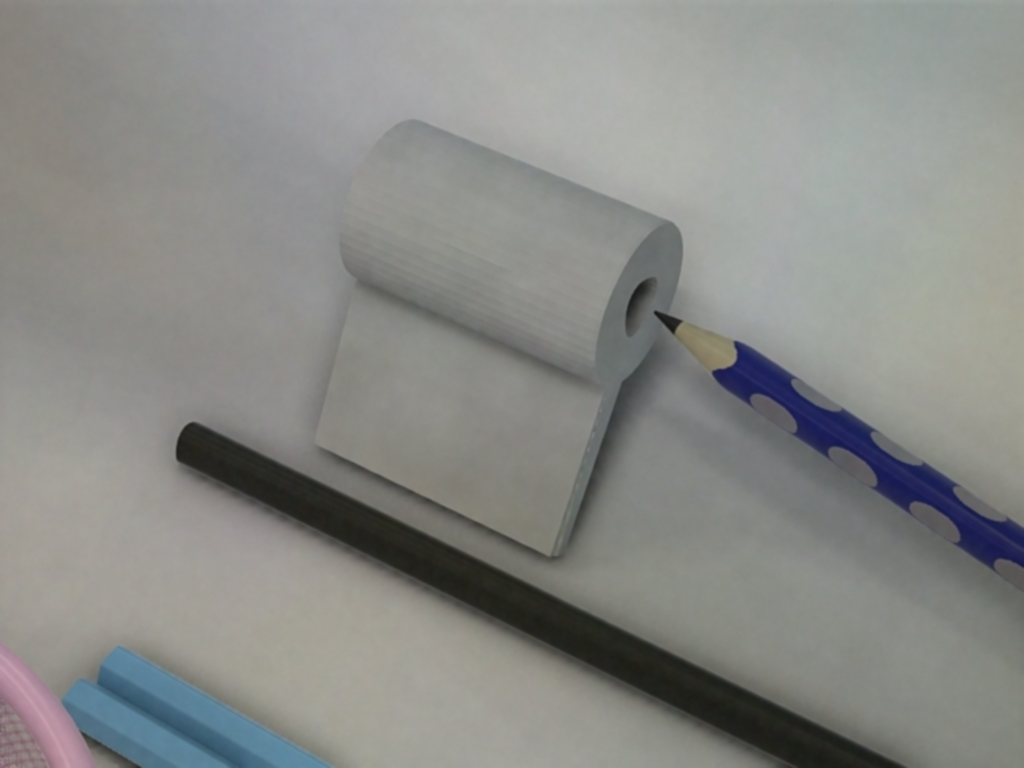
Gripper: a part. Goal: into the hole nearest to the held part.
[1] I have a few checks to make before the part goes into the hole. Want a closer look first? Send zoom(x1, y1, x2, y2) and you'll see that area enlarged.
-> zoom(590, 180, 830, 420)
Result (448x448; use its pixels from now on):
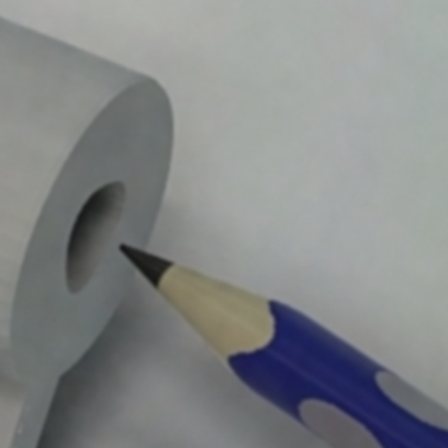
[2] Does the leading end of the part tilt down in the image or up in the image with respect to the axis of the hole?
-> up
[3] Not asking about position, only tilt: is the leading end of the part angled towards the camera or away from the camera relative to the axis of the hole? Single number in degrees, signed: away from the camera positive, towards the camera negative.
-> 3
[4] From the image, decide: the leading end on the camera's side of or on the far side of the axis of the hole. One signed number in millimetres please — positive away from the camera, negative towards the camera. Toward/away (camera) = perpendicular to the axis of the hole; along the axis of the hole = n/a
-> -0.5
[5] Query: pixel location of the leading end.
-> (120, 246)
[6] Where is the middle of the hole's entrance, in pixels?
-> (93, 234)
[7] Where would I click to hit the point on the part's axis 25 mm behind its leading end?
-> (374, 416)
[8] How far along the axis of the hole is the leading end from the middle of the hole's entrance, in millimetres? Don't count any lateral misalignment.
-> 2.6 mm
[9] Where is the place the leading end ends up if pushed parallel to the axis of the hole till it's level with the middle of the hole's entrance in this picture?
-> (91, 233)
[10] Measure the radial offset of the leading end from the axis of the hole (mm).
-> 0.5 mm
